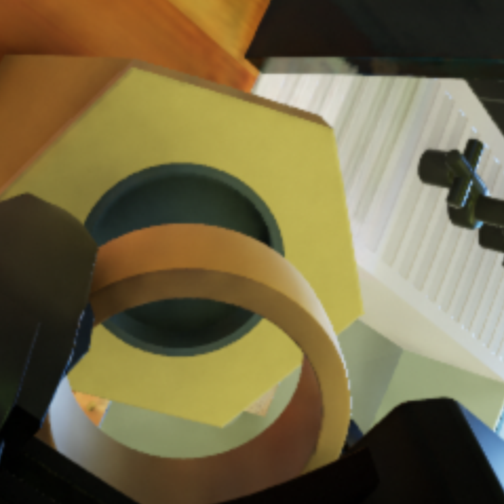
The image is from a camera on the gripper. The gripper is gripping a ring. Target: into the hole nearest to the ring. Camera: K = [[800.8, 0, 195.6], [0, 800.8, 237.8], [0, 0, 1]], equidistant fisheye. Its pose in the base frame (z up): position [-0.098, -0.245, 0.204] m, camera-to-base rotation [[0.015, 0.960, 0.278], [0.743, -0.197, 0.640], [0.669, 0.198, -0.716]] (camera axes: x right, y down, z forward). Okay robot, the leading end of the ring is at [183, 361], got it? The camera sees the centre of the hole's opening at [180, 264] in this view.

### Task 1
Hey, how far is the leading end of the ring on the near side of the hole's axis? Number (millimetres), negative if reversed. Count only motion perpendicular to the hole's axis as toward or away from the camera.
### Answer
13.4
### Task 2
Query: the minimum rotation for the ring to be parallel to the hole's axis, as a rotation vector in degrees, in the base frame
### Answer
[-1, 0, 0]
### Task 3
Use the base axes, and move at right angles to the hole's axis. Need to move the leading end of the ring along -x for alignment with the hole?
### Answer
No
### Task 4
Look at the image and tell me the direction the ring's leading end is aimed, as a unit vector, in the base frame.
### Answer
[-0.07, 0.65, -0.76]
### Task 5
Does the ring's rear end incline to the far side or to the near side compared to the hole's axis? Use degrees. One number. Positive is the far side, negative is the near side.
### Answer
0
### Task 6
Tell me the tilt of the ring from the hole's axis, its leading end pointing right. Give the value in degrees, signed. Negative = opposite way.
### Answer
1
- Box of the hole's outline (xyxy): [86, 173, 274, 348]
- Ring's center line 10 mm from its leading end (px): [185, 400]
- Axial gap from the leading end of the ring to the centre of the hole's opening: 68.8 mm
